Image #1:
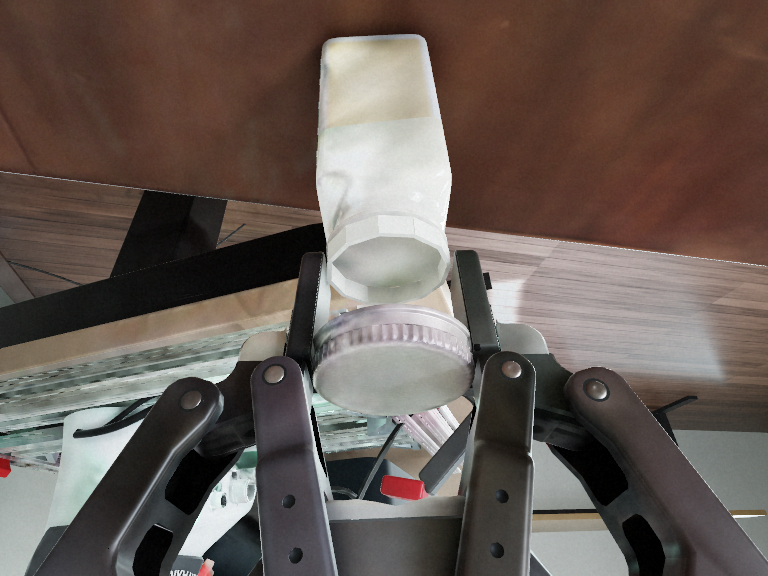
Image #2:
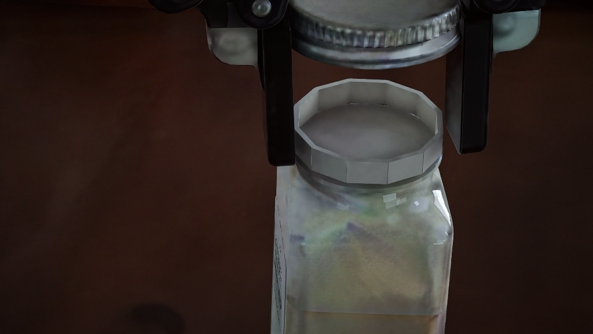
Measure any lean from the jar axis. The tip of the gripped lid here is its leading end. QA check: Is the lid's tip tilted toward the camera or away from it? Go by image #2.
The tip is tilted 5.1° toward the camera.
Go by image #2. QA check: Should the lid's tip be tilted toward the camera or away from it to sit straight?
The tip should be tilted 5.1° away from the camera.
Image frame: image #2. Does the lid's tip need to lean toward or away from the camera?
It needs to lean away from the camera.
